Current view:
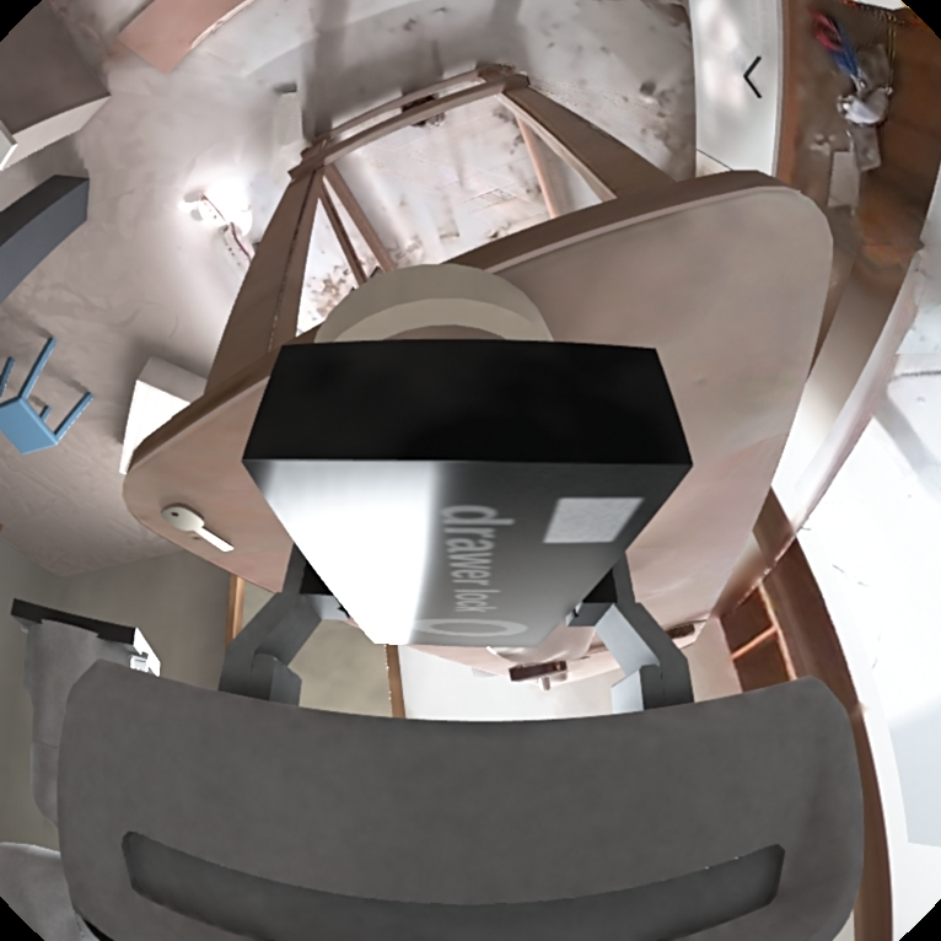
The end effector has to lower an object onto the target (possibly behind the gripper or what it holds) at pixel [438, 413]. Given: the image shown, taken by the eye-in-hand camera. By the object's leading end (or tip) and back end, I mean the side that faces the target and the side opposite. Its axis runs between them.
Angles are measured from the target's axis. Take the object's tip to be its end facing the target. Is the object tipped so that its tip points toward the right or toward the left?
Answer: Its tip points toward the right.
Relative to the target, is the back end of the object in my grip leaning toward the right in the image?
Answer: No
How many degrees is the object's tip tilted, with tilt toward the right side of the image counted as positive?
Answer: 9°
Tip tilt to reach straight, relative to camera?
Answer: 5° away from the camera.
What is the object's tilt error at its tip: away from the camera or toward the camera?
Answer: The tip is off by 5° toward the camera.
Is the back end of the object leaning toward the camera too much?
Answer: No
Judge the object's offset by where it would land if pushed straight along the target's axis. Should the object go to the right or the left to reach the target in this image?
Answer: The right
